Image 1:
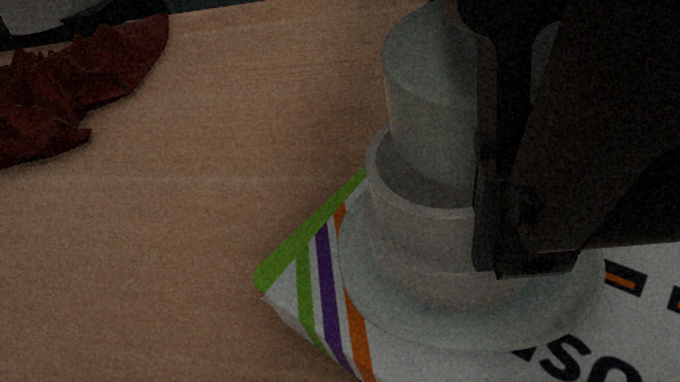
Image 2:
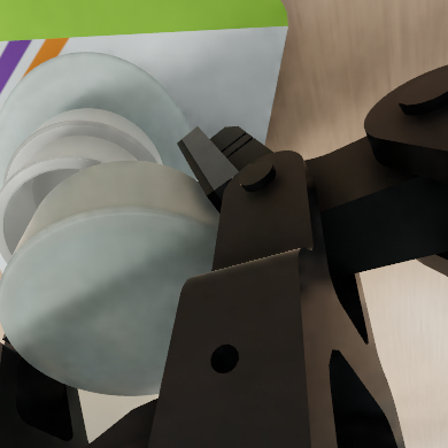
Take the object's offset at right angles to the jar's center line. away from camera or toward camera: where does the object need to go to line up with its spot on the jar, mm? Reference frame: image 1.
toward camera, 10 mm
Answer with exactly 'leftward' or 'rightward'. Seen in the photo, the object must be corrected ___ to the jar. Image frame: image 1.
leftward
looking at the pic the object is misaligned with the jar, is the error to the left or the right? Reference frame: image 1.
to the right
